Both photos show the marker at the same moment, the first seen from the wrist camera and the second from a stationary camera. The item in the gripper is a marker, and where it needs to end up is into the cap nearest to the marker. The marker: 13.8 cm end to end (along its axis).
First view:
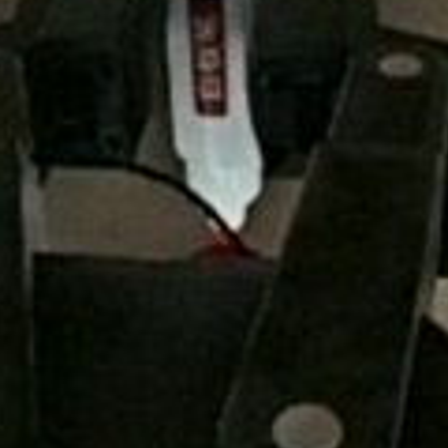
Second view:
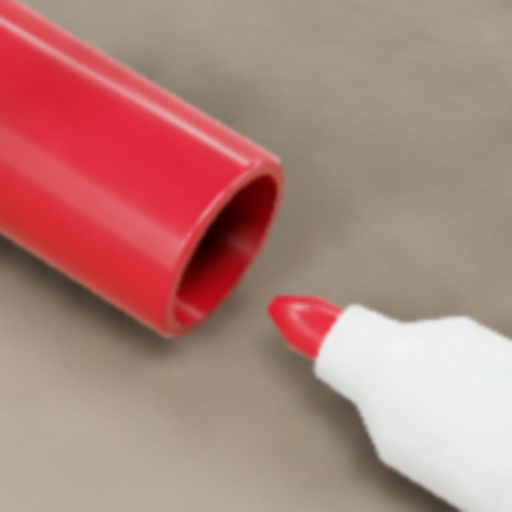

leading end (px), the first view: (227, 241)
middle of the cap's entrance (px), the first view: (225, 269)
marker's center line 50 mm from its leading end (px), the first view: (216, 19)
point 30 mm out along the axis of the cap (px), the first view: (218, 141)
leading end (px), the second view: (273, 304)
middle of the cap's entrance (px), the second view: (226, 250)
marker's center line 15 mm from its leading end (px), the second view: (435, 395)
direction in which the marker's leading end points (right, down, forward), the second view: [-0.85, -0.47, 0.22]
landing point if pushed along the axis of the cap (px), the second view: (219, 271)
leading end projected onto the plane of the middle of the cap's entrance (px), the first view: (228, 262)
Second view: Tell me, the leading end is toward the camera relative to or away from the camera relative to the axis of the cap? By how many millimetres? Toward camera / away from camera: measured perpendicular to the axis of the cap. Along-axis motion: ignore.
away, 1.3 mm
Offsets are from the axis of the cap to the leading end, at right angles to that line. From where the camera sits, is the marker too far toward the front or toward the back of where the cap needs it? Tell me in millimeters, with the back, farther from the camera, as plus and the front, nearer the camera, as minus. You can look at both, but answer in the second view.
+1.3 mm
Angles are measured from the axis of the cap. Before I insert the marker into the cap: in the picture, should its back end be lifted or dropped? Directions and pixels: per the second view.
Dropped
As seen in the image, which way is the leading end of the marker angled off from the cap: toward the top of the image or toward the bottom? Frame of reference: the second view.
bottom
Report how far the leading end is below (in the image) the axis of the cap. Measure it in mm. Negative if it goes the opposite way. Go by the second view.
1.7
